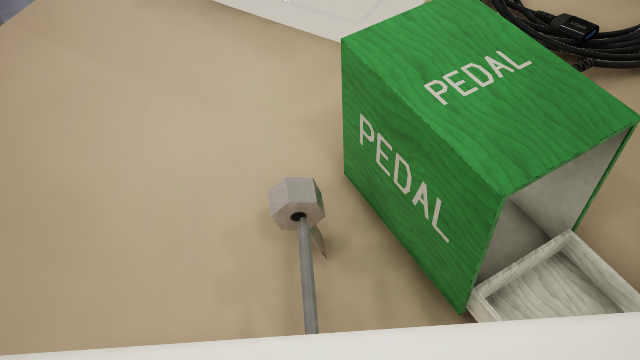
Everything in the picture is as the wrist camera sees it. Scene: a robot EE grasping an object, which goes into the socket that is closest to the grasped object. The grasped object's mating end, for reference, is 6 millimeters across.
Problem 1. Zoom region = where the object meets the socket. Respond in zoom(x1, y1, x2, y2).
zoom(230, 190, 330, 290)
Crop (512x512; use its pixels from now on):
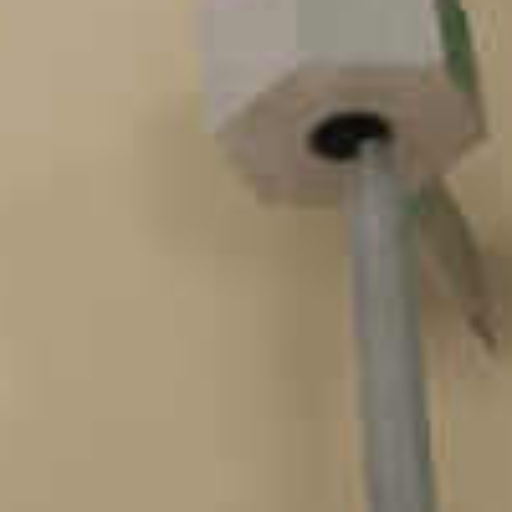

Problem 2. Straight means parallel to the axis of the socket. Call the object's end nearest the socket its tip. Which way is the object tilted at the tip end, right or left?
Right

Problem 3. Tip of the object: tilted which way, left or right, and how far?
3.3° to the right

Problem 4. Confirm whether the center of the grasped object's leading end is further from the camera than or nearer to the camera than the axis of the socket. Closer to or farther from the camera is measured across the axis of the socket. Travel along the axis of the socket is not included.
nearer
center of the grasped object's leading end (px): (372, 143)
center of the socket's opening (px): (350, 136)
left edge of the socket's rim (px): (313, 142)
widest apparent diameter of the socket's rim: 75 px
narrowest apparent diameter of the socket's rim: 42 px
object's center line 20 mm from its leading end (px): (387, 327)
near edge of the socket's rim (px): (347, 115)
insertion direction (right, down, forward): [-0.14, -0.77, 0.62]
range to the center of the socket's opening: 26.5 cm
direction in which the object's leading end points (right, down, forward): [-0.09, -0.78, 0.62]
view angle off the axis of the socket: 55.4°
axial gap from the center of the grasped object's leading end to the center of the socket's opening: 2.6 mm
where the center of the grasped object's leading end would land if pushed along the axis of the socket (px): (368, 120)
